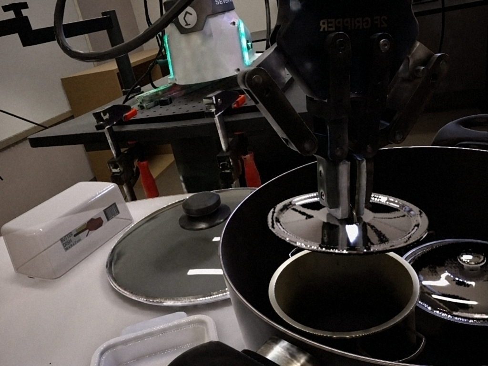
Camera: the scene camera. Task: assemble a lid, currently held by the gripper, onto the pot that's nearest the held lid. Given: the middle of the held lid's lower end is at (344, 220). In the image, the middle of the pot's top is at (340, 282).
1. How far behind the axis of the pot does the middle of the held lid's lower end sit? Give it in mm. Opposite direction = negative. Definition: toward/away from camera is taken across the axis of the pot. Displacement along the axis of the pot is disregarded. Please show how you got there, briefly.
Bottom at (344, 220), pot at (340, 282)
Gap along the axis ≈ 41.3 mm
Pushed straight on, it lands at (350, 272)
Its miss has a component of 8.8 px away from the viewer
Scale that way ≈ 0.92 px/mm
Offset = 8.8 / 0.92 = 9.6 mm
Answer: +9.6
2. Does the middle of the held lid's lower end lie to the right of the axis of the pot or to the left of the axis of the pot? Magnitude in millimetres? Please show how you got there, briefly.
Bottom at (344, 220), pot at (340, 282)
Gap along the axis ≈ 41.3 mm
Pushed straight on, it lands at (350, 272)
Its miss has a component of 11.2 px to the right
Scale that way ≈ 1.52 px/mm
Offset = 11.2 / 1.52 = 7.4 mm
Answer: 7.4 mm right
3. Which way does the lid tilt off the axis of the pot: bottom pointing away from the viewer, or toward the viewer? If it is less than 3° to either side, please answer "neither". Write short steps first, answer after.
If it were straight, the lid would be seen about 60° from end-on
It's seen about 67° from end-on
Its upper end leans 67 - 60 = 7° away from the viewer, so its bottom points toward the viewer
Answer: toward
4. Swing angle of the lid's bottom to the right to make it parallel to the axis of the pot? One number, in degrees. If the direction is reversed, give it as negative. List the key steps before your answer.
Bottom at (344, 220)
10 mm back along its center line: (344, 205)
If it were straight, that would be at (343, 206)
The difference has a component of 1.8 px to the right
At about 1.61 px/mm, that's 1.8 / 1.61 = 1.1 mm
Its upper end leans asin(1.1 / 10) = 6° that way, so its bottom points to the left
Answer: +6
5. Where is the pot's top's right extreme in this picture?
(418, 276)
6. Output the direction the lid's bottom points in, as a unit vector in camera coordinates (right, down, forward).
[0.07, 0.95, 0.30]
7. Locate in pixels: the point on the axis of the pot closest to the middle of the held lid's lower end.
(333, 228)
